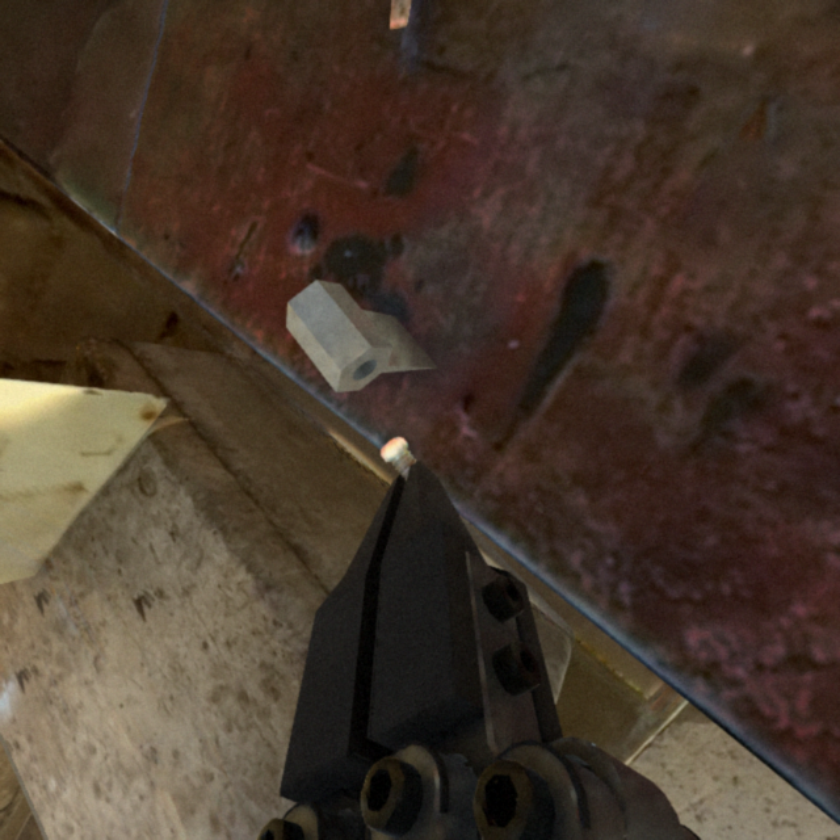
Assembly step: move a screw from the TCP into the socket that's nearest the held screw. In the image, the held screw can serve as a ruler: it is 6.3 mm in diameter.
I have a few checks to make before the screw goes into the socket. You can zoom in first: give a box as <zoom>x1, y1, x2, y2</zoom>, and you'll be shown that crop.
<zoom>250, 320, 440, 510</zoom>
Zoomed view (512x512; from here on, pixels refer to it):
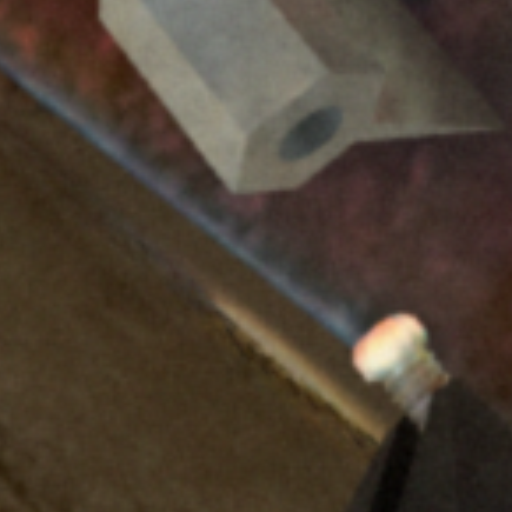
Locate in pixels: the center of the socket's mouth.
(311, 134)
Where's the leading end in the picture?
(375, 329)
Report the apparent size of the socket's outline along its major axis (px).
79 px
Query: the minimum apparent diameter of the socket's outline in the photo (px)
33 px
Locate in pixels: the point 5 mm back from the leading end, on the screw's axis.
(412, 376)
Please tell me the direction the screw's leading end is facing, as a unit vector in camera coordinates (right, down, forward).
[-0.62, -0.77, 0.17]
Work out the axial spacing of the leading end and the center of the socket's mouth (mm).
19.0 mm
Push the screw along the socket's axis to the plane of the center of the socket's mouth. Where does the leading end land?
(249, 165)
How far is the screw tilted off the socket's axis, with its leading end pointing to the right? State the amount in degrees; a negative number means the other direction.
0
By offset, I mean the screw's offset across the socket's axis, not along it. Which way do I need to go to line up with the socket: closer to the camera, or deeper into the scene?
Deeper into the scene.
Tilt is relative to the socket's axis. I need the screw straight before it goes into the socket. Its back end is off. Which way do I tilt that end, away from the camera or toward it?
Toward the camera.
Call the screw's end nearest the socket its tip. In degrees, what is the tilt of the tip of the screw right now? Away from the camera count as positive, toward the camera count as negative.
-7°
